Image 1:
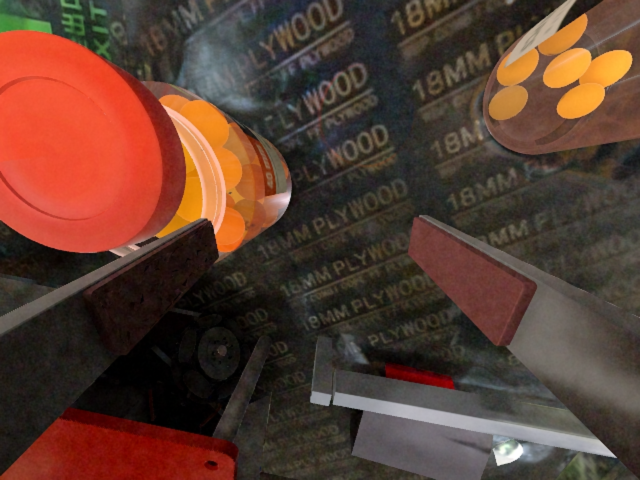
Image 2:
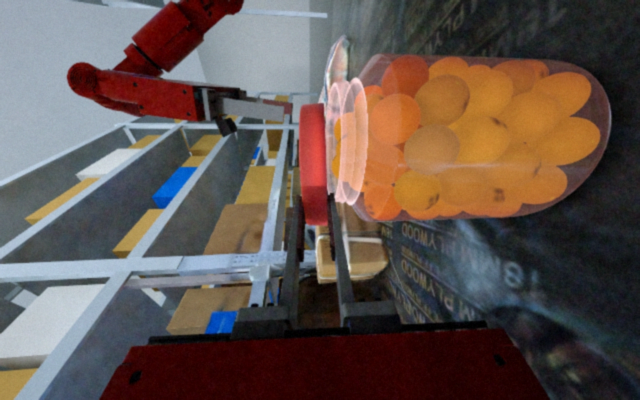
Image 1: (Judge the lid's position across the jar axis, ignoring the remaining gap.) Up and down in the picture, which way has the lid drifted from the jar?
Up
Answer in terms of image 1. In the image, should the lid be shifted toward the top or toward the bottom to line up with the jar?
Toward the bottom
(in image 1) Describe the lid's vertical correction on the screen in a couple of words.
Move it down
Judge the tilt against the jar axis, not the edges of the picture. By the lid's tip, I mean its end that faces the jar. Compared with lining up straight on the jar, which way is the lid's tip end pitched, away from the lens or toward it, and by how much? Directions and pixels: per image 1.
Away from the lens, 4.4°
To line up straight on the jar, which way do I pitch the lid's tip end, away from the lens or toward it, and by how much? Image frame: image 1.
Toward the lens, 4.4°
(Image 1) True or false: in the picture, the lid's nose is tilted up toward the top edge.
False
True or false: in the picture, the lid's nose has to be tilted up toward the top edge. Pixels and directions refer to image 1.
True
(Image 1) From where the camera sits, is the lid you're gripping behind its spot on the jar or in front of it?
Behind
